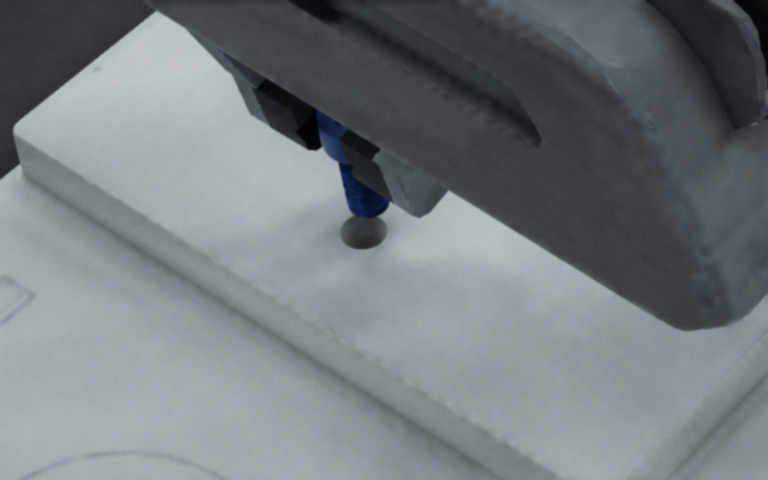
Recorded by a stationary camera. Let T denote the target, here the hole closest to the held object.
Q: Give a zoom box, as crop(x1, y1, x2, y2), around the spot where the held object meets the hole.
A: crop(310, 170, 410, 270)
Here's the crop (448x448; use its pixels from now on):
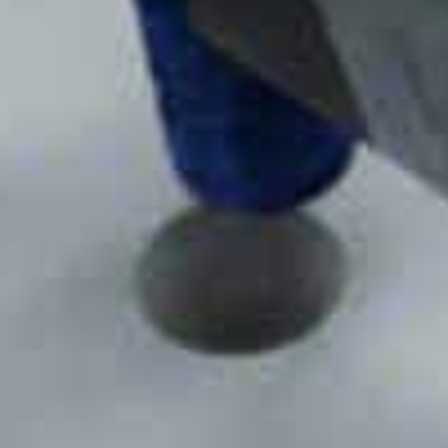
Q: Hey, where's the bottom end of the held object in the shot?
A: (265, 144)
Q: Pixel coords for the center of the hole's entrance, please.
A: (239, 274)
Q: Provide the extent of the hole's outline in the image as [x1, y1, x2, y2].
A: [135, 197, 344, 351]
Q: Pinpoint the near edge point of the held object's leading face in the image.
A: (274, 224)
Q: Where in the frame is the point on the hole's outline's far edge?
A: (231, 197)
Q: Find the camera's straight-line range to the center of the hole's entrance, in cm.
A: 53.0 cm
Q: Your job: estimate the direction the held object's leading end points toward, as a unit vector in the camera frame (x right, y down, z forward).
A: [0.11, 0.56, 0.82]
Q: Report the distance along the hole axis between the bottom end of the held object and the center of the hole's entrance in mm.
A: 6.4 mm
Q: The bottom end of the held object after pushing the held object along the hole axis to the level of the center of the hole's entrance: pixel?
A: (276, 246)
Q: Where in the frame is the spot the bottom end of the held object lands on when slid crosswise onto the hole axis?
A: (228, 173)
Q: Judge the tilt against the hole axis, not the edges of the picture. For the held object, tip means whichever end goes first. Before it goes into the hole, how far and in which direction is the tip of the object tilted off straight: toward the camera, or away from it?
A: 7° away from the camera
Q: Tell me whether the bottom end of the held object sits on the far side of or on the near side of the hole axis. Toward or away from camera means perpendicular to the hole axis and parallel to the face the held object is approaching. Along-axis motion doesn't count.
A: far side
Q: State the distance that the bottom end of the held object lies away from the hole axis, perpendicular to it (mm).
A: 2.2 mm
